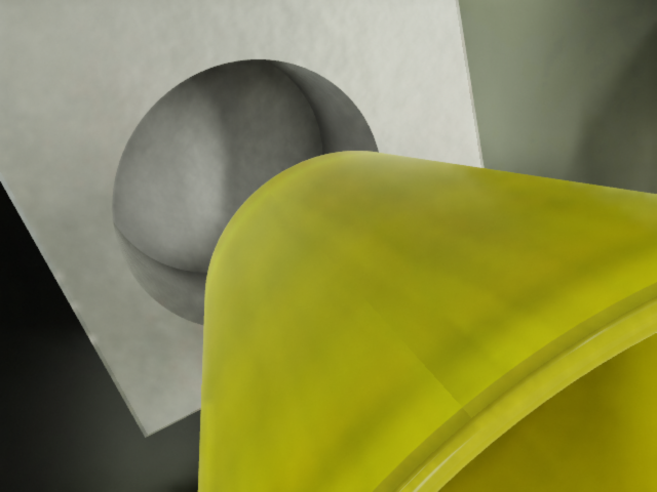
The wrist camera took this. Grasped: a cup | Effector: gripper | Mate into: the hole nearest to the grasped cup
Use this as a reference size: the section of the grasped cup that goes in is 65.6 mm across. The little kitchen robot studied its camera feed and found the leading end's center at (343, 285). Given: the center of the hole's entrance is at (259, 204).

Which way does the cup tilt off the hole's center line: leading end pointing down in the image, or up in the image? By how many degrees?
Down, 1°
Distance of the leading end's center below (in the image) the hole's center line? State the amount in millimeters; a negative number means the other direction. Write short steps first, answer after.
Leading end at (343, 285), hole at (259, 204)
Gap along the axis ≈ 33.4 mm
Pushed straight in, it lands at (285, 231)
Its miss has a component of 30.9 px down in the image
Scale that way ≈ 3.91 px/mm
Offset = 30.9 / 3.91 = 7.9 mm
Answer: 7.9
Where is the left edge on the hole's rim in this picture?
(113, 223)
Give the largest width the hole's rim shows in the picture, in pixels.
281 px
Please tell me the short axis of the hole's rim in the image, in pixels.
257 px
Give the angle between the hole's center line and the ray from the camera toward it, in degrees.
25°
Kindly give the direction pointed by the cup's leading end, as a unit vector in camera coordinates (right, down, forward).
[-0.31, -0.34, 0.89]
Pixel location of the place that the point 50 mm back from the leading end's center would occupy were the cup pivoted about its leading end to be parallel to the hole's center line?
(507, 436)
